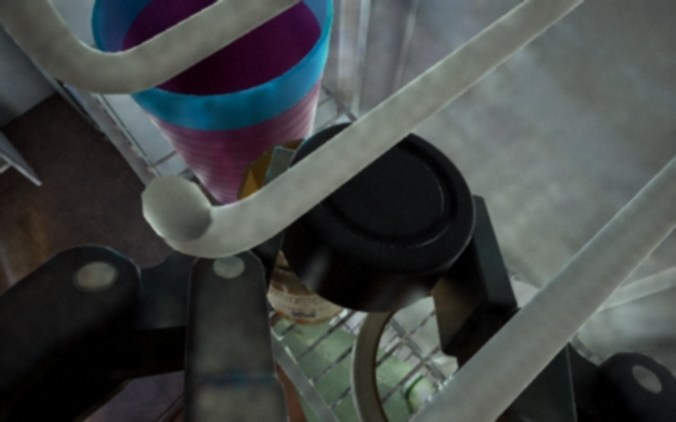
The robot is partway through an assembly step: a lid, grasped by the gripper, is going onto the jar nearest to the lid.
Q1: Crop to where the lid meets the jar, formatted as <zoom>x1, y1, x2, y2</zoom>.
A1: <zoom>160, 0, 560, 400</zoom>
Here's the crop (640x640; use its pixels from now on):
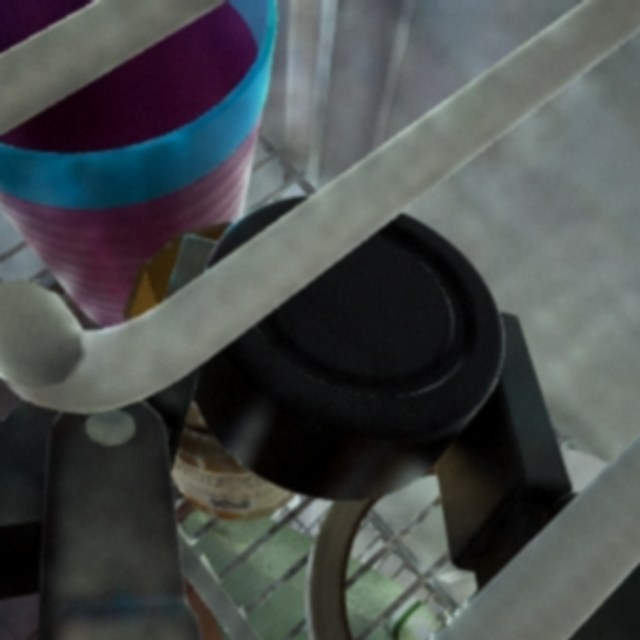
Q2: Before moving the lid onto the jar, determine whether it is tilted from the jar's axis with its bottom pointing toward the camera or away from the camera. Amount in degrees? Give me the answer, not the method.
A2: 14° toward
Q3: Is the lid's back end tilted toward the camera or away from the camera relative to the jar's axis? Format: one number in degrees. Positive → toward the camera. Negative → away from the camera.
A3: -14
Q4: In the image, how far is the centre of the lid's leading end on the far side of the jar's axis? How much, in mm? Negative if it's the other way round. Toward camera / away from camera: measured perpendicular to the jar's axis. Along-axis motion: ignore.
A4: -16
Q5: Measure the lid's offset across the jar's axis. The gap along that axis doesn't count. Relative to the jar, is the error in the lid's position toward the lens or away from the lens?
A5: Toward the lens
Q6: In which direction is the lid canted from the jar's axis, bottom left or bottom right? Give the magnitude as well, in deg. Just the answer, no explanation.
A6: 10° left
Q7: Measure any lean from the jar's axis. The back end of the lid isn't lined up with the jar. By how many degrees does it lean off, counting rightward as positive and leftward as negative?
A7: +10°
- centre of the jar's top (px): (227, 309)
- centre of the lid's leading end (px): (325, 374)
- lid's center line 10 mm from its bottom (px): (343, 337)
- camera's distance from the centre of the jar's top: 12.7 cm
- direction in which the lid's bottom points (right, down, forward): [-0.21, 0.59, 0.78]
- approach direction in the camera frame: [-0.04, 0.41, 0.91]
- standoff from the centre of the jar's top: 10 mm
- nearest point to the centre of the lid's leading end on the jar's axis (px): (224, 283)
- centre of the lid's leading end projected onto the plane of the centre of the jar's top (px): (320, 395)
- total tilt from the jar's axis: 17°
